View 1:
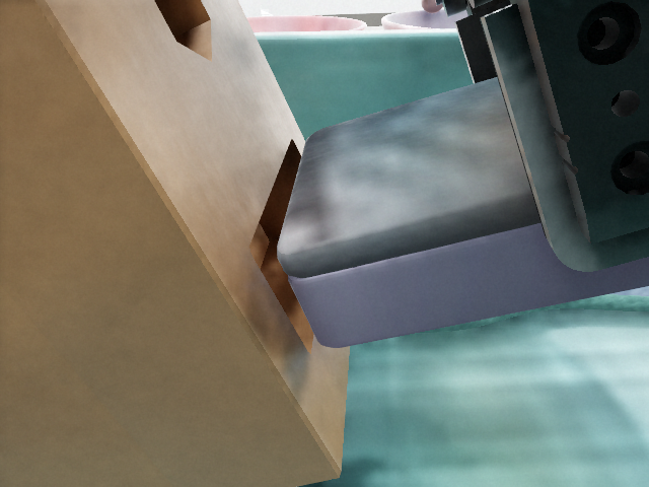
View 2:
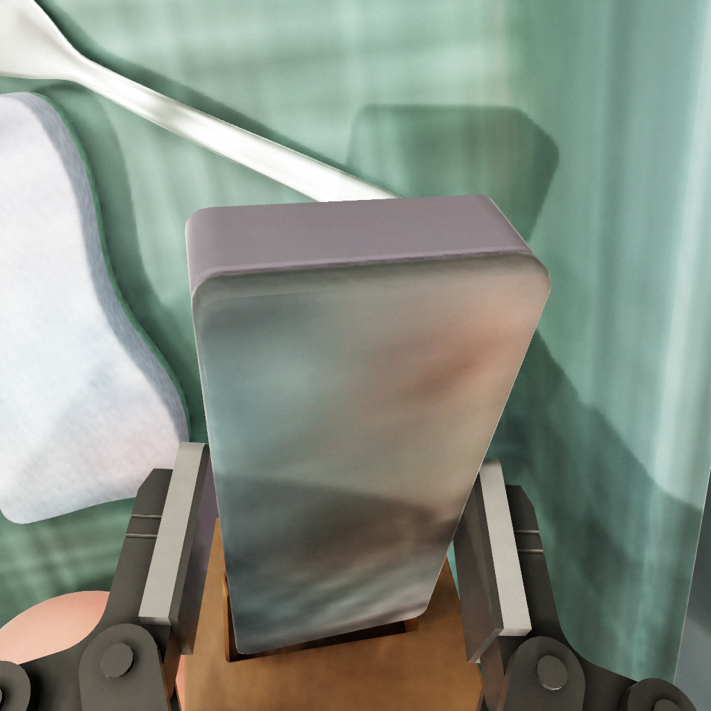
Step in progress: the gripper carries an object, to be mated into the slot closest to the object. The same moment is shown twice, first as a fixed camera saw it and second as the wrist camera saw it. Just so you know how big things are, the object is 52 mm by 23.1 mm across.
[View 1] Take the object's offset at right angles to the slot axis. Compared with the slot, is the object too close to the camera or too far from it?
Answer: Too close

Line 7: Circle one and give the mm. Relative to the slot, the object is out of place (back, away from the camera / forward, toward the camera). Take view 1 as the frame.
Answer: Forward, toward the camera, 1.7 mm

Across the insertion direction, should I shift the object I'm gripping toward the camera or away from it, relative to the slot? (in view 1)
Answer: I should shift it away from the camera.

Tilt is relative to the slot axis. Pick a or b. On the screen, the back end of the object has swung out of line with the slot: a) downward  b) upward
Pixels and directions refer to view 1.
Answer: a

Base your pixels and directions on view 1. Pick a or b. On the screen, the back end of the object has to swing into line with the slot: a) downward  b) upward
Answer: b

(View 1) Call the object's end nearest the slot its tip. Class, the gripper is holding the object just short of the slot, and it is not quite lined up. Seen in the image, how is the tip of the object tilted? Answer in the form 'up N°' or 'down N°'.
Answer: up 5°
